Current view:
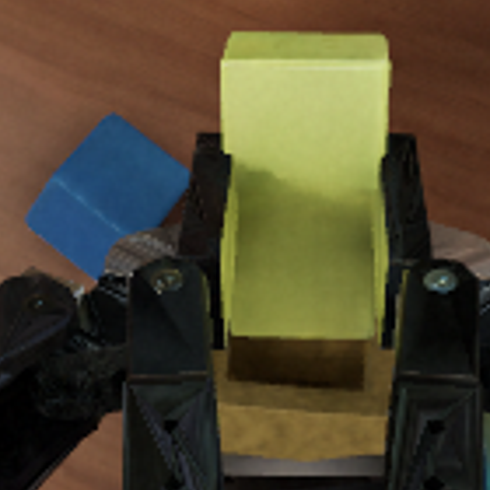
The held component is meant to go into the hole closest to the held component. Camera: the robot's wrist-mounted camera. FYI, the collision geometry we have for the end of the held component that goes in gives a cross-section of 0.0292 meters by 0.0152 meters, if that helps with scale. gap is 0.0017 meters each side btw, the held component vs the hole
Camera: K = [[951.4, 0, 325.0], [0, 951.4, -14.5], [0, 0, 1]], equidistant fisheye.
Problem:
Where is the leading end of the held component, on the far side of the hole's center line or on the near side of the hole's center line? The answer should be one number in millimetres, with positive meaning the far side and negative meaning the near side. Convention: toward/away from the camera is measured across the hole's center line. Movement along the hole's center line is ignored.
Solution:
-8.1
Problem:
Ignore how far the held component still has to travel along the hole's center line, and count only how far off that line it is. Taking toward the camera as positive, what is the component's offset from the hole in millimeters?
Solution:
8.1 mm
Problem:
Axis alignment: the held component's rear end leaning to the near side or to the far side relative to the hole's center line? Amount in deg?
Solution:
0°
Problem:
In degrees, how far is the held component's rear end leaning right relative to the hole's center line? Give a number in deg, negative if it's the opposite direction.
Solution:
-6
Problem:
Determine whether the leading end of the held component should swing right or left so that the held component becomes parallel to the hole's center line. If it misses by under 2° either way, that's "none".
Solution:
left
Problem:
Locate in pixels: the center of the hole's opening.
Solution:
(300,359)
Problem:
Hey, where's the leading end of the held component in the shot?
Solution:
(303,318)
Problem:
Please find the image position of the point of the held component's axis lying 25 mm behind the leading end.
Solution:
(305,215)
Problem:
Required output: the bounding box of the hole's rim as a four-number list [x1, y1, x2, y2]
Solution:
[225, 327, 375, 392]
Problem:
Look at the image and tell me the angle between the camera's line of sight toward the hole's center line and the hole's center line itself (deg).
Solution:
50
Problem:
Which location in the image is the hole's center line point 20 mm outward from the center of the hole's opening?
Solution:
(311,289)
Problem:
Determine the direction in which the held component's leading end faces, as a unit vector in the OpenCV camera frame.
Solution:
[-0.02, 0.96, 0.29]
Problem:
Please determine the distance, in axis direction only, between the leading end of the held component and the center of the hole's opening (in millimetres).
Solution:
18.2
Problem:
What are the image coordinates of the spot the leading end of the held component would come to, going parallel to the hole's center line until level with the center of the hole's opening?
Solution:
(294,382)
